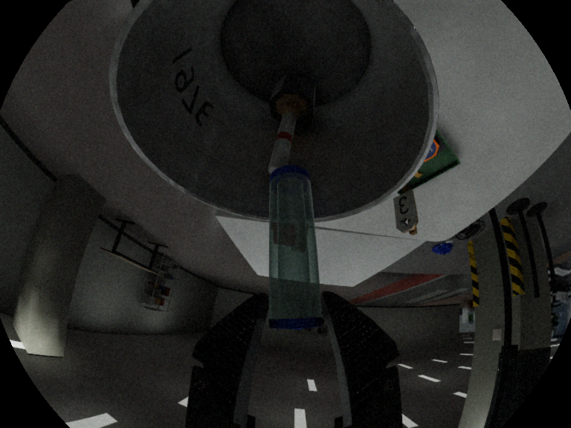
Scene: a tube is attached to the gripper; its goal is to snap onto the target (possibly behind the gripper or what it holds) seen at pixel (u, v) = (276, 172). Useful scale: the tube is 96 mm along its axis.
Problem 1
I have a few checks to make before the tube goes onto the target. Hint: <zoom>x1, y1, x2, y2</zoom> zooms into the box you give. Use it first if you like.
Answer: <zoom>250, 130, 350, 230</zoom>
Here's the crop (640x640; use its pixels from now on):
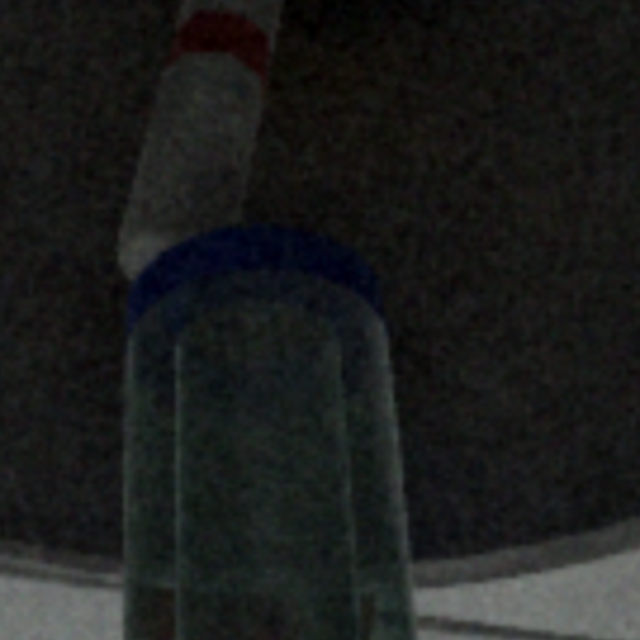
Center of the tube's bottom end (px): (255, 307)
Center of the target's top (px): (170, 270)
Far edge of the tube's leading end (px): (238, 380)
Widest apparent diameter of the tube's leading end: 256 px
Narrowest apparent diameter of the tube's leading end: 157 px
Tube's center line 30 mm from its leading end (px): (266, 551)
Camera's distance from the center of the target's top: 14.8 cm
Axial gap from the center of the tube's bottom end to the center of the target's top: 0.0030 m
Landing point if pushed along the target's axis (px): (259, 286)
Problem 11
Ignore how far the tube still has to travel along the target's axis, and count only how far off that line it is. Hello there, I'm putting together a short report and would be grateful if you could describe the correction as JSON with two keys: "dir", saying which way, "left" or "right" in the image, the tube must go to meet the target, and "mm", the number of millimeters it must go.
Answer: {"dir": "left", "mm": 9.9}
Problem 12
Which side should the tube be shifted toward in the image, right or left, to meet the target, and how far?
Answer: Left, 9.9 mm
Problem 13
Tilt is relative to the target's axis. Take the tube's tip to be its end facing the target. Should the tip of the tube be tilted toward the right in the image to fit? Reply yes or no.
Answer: yes
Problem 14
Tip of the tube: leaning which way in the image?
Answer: Left
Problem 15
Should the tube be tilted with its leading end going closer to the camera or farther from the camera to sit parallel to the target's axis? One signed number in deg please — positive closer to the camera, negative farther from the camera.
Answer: 1.8
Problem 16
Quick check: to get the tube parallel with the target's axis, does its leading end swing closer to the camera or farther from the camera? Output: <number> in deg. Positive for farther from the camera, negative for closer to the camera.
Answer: -1.8
